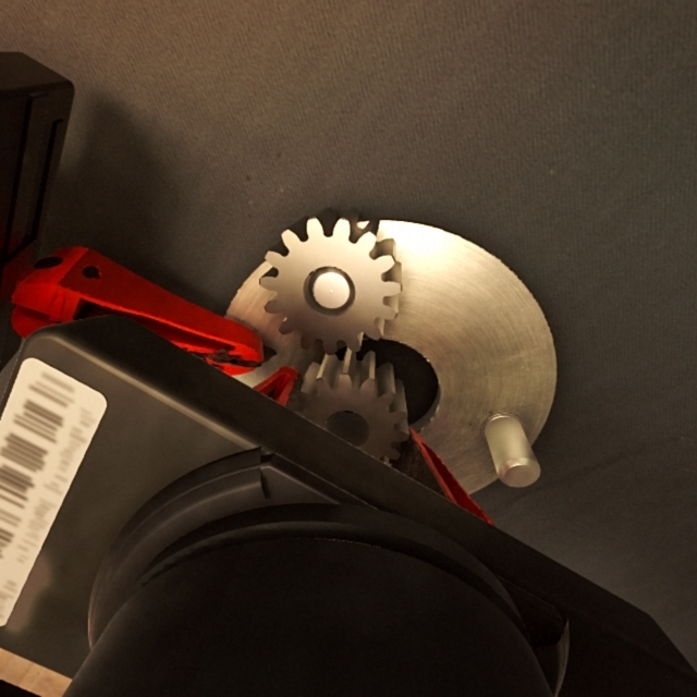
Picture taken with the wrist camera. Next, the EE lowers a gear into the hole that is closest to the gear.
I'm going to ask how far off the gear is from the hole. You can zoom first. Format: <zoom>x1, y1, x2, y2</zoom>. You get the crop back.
<zoom>190, 200, 500, 510</zoom>
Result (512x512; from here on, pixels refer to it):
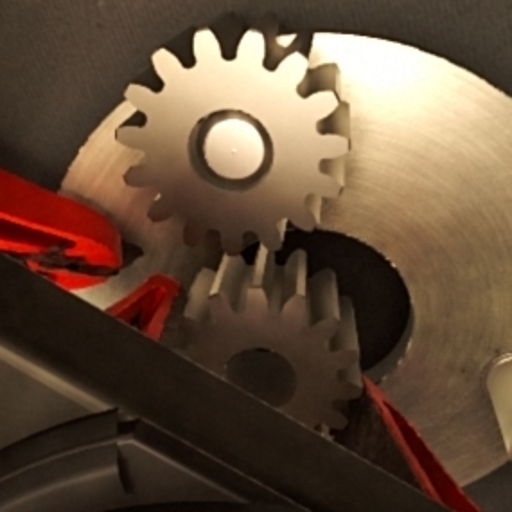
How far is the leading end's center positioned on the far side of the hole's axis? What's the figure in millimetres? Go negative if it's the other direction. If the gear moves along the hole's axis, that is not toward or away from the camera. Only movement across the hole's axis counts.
-0.2
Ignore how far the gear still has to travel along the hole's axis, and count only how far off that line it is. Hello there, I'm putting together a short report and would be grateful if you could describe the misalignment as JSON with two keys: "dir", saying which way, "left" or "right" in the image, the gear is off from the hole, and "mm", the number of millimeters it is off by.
{"dir": "left", "mm": 10.4}
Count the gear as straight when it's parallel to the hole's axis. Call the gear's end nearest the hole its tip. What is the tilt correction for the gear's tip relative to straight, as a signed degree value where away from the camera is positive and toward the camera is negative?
-7°
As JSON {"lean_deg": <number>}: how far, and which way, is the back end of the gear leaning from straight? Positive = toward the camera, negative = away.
{"lean_deg": 7}
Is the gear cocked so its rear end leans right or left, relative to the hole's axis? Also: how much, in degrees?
Right, 2°
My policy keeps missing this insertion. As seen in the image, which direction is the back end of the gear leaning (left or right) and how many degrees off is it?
Right, 2 degrees
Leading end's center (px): (267, 324)
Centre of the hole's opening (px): (310, 321)
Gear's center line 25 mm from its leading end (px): (259, 379)
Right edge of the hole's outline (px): (412, 336)
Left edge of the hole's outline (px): (210, 306)
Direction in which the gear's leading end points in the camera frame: [0.07, -0.34, 0.94]
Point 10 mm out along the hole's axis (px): (308, 345)
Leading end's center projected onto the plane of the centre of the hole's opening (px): (269, 314)
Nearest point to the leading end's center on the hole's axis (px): (309, 331)
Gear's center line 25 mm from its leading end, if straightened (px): (254, 391)
